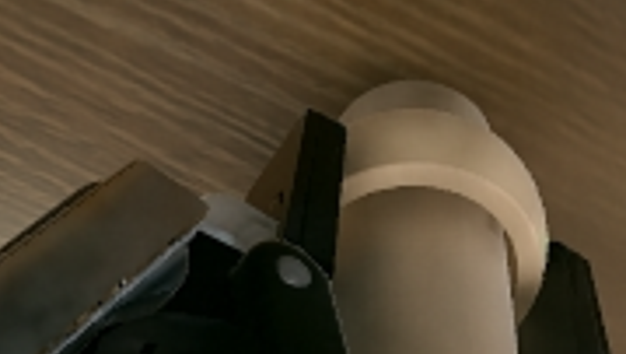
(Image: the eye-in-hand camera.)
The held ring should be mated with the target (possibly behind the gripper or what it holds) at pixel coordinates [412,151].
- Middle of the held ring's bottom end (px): (413, 211)
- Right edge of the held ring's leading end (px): (536, 210)
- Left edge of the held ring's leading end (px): (288, 212)
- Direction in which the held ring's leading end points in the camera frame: [-0.05, -0.49, 0.87]
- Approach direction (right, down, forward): [-0.06, -0.49, 0.87]
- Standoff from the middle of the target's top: 21.5 mm
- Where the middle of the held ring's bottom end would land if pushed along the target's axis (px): (412, 142)
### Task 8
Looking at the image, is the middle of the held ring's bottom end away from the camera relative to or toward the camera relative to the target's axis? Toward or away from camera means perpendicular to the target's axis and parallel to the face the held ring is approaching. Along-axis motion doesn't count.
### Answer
Toward
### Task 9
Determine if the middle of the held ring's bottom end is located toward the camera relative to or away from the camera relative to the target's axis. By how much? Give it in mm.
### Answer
Toward, 1.9 mm
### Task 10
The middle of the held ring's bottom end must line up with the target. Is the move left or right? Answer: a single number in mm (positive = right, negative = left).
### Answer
0.0
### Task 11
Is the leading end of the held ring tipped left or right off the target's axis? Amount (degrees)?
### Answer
0°
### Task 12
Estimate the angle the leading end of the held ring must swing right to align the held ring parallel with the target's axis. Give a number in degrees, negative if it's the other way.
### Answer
0
